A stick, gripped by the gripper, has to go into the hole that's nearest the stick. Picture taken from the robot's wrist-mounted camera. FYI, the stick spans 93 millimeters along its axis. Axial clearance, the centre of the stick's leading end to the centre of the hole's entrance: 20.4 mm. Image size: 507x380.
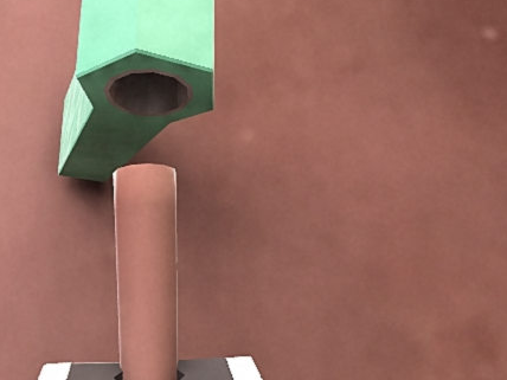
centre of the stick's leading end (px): (144, 173)
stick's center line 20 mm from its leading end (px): (147, 279)
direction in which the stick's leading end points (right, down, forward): [-0.03, -0.98, 0.17]
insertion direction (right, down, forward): [0.03, -0.97, 0.24]
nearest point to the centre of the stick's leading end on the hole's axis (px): (145, 185)
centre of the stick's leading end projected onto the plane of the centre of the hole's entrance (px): (148, 76)
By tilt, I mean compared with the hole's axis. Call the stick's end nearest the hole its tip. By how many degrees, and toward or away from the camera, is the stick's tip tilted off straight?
4 degrees, toward the camera.
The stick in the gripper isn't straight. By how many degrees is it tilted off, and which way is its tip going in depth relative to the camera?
4°, tip toward the camera
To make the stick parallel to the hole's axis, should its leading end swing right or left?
right
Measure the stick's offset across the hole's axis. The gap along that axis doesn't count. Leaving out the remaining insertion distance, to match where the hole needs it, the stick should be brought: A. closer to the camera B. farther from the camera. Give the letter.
B
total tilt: 6°
